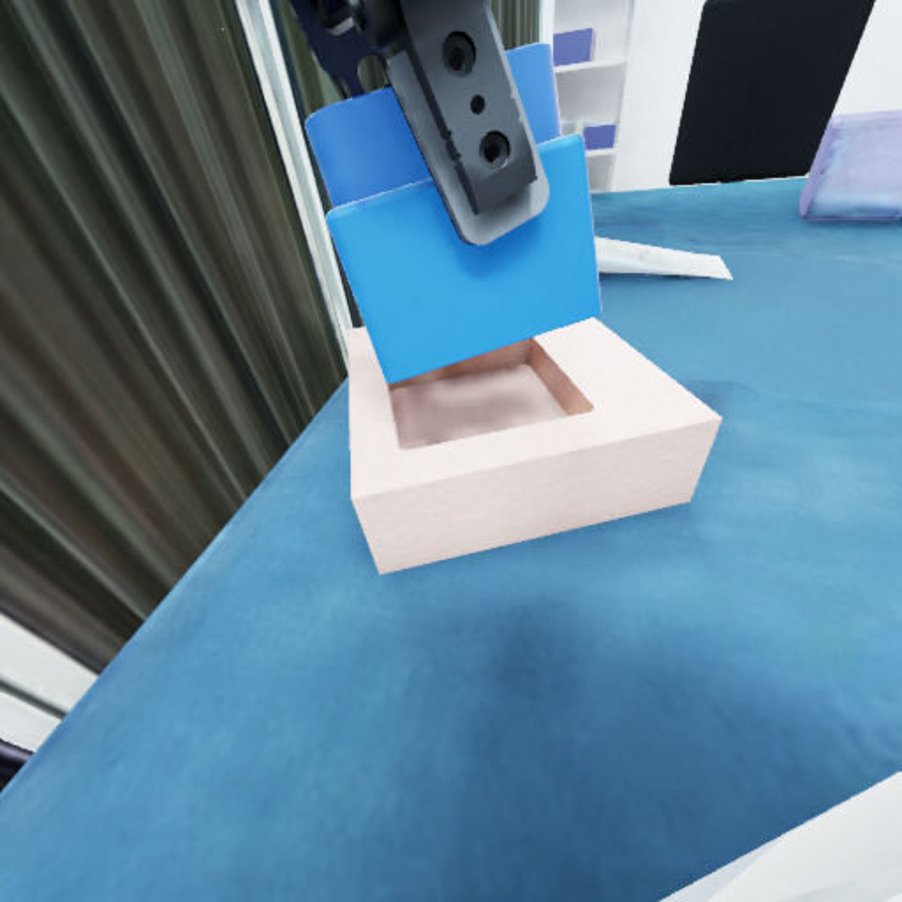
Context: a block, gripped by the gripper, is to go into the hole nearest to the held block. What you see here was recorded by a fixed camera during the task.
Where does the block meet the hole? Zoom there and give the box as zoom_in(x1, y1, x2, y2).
zoom_in(250, 60, 690, 500)
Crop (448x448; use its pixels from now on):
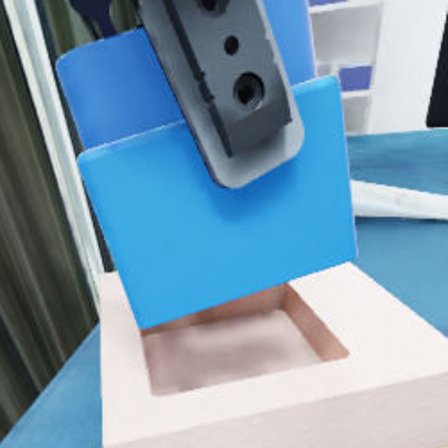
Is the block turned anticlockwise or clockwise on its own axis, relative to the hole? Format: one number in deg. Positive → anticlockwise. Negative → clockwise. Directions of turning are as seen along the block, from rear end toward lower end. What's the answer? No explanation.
1
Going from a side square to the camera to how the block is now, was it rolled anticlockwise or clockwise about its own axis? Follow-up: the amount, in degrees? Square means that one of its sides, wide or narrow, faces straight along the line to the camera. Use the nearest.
Anticlockwise, 10°
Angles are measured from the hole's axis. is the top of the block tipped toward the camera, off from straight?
no
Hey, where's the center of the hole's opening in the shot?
[228, 326]
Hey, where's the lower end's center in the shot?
[225, 275]
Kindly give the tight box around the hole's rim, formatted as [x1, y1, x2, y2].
[134, 276, 353, 399]
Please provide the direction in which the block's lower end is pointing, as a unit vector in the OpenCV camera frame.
[0.27, 0.85, 0.46]
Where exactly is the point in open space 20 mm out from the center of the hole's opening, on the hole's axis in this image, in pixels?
[224, 275]
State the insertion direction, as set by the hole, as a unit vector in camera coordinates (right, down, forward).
[0.10, 0.76, 0.64]
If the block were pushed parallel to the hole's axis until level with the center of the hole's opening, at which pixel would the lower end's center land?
[229, 326]
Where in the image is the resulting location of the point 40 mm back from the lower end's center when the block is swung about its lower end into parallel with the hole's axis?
[215, 138]
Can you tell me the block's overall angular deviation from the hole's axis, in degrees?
15°
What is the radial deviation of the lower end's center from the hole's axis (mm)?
0.3 mm
